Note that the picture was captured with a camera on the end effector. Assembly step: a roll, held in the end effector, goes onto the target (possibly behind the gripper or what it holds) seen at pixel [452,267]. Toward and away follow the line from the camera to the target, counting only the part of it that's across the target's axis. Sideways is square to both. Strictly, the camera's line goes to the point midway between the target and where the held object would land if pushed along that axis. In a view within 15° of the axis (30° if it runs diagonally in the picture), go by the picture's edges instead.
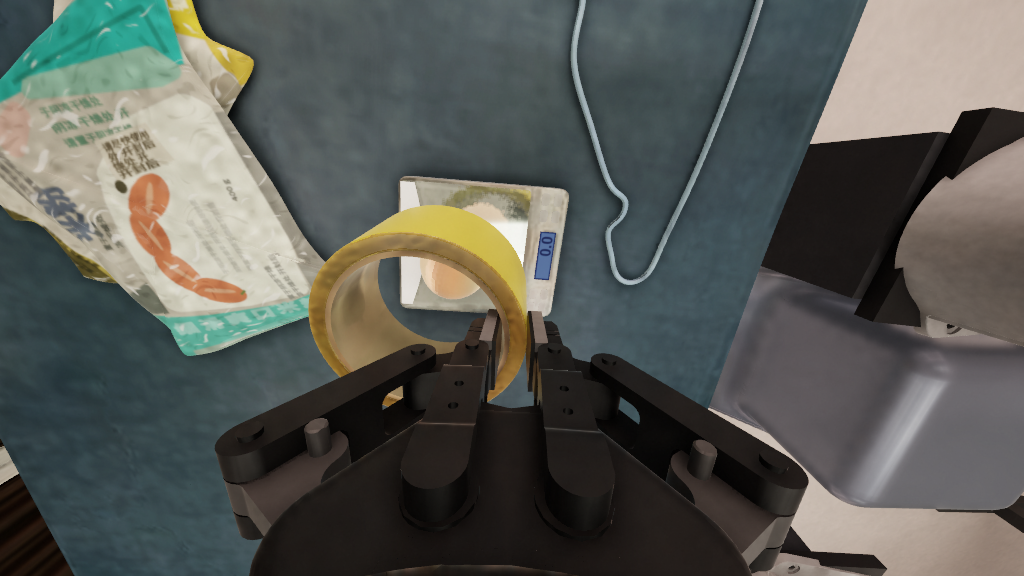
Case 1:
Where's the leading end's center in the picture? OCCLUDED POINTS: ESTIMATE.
(443, 288)
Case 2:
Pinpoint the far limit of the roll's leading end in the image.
(413, 346)
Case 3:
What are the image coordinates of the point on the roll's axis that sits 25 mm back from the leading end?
(433, 308)
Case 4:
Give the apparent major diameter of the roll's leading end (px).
169
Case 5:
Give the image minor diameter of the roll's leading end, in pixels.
145
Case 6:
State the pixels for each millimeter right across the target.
1.6
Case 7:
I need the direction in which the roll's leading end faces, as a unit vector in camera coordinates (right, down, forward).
[0.04, -0.44, 0.90]
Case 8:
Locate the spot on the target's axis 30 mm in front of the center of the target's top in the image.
(444, 282)
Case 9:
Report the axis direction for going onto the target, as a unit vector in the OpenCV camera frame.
[-0.03, -0.34, 0.94]
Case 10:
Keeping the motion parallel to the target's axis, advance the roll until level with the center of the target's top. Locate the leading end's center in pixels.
(445, 284)
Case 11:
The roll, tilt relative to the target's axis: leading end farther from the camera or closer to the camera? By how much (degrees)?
7 deg closer
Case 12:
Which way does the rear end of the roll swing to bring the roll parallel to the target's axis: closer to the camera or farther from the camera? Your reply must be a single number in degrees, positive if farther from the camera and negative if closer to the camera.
-7
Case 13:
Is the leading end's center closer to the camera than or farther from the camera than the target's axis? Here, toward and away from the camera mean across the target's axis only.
farther
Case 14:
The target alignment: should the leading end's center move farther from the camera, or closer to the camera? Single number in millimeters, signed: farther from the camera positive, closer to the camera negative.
-12.2
